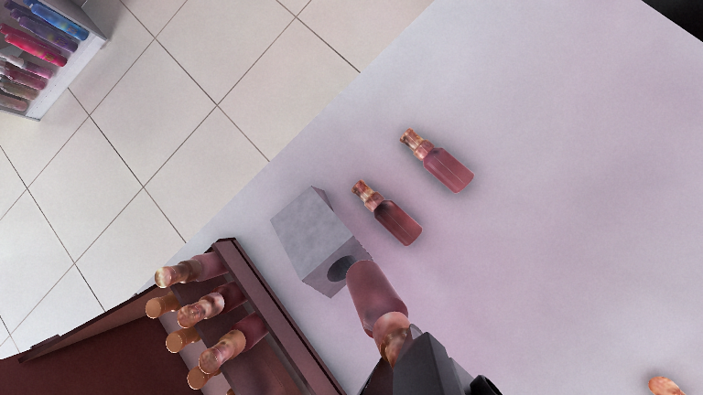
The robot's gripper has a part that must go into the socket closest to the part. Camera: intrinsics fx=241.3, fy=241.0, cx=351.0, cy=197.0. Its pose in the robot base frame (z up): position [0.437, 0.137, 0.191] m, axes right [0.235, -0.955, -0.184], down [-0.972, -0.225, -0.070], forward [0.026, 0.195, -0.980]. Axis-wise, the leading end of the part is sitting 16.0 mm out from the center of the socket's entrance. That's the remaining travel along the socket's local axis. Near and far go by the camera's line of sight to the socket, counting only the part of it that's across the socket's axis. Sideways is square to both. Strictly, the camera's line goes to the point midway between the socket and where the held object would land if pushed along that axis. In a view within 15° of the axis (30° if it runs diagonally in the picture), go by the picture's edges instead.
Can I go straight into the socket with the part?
No. Swing the part's tail end 6.8° to the right and 25.3° away from the viewer, pivoting on its leading end. Move the part 6.8 mm to the left and 9.0 mm away from the viewer. Then guide it straight in.
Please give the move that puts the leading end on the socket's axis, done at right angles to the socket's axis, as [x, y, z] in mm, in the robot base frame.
[-9.9, 1.2, -5.2]
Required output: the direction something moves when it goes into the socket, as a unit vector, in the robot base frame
[0.38, 0.74, -0.55]
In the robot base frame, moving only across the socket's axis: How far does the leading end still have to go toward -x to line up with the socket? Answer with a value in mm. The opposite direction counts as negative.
+9.9
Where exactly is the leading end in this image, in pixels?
(362, 274)
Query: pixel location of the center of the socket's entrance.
(342, 268)
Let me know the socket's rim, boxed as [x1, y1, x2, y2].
[327, 255, 357, 281]
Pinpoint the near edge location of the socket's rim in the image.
(336, 260)
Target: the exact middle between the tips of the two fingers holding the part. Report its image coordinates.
(402, 344)
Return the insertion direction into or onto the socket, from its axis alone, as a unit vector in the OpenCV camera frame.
[-0.52, -0.50, 0.70]
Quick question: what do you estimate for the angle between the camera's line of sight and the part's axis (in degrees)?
35.8°
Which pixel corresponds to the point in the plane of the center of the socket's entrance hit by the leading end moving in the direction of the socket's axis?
(346, 254)
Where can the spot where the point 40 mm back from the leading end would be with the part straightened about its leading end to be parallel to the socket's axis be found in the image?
(418, 347)
